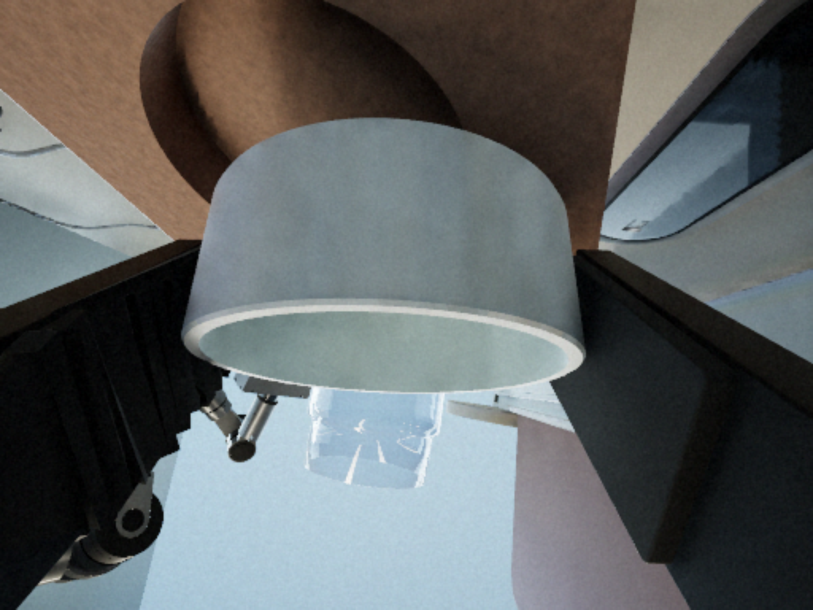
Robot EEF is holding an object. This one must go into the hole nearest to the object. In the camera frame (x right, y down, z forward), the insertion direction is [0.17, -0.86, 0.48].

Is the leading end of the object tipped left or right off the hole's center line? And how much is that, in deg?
11 degrees left
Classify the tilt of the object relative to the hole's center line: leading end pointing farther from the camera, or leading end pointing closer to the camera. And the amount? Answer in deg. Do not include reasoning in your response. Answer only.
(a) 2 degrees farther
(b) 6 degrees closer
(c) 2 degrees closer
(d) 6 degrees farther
b
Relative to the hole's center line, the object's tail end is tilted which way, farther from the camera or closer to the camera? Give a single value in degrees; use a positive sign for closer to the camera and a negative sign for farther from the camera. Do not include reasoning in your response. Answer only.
-6
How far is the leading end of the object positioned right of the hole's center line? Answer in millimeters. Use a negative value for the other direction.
20.6
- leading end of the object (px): (391, 237)
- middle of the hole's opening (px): (311, 170)
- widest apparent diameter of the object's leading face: 348 px
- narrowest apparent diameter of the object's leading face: 184 px
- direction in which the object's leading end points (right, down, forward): [0.03, -0.94, 0.34]
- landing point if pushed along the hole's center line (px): (403, 187)
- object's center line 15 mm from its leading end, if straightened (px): (376, 299)
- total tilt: 12 degrees
